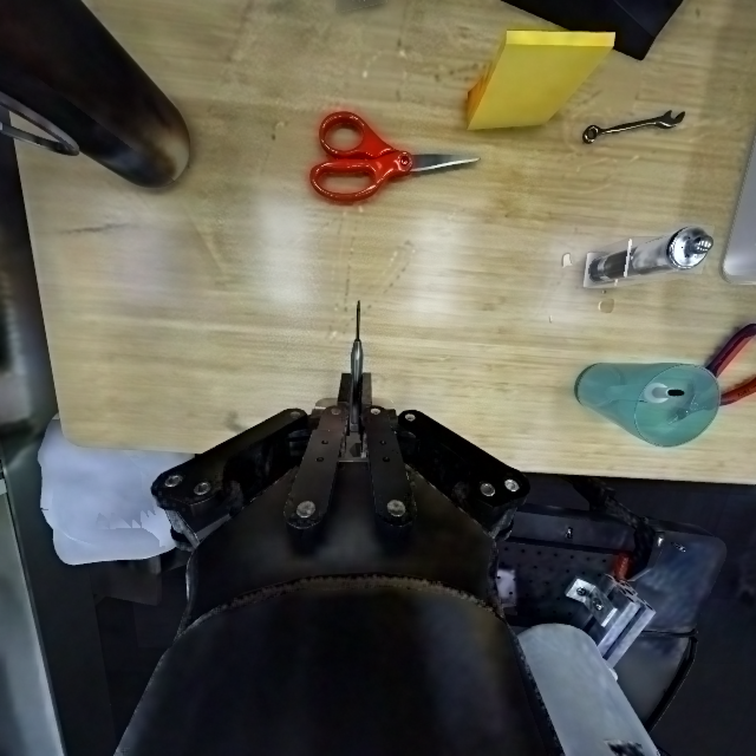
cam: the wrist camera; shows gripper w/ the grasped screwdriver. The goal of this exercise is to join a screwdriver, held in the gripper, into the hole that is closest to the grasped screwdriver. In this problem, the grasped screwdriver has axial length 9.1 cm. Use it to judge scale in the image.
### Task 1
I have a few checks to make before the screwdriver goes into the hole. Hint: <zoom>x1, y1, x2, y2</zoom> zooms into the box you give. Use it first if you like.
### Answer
<zoom>300, 380, 420, 500</zoom>
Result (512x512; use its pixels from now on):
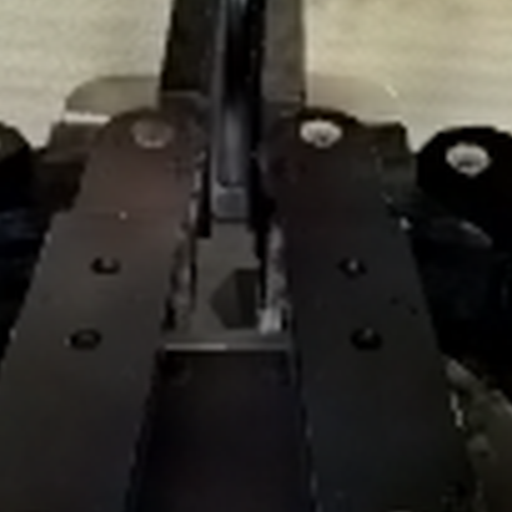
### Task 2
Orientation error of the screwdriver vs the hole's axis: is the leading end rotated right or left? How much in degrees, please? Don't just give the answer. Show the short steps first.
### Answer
Leading end at [233, 209]
30 mm back along its center line: [237, 59]
If it were straight, that would be at [209, 61]
The difference has a component of 28.1 px right
At about 6.53 px/mm, that's 28.1 / 6.53 = 4.3 mm
Its back end leans asin(4.3 / 30) = 8° that way, so its leading end points left
So: Left, 8 deg
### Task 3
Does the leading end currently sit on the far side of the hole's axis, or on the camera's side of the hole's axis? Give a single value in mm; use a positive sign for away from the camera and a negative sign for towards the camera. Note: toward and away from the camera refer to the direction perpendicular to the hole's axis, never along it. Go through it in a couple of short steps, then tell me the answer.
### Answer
Leading end at [233, 209], hole at [252, 297]
Gap along the axis ≈ 26.1 mm
Pushed straight in, it lands at [251, 320]
Its miss has a component of 22.1 px towards the camera
Scale that way ≈ 4.15 px/mm
Offset = 22.1 / 4.15 = 5.3 mm
So: -5.3
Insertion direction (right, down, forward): [0.08, 0.85, 0.51]
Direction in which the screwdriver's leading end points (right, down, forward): [-0.07, 0.86, 0.50]
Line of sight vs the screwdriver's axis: 49 deg
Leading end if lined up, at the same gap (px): [235, 187]
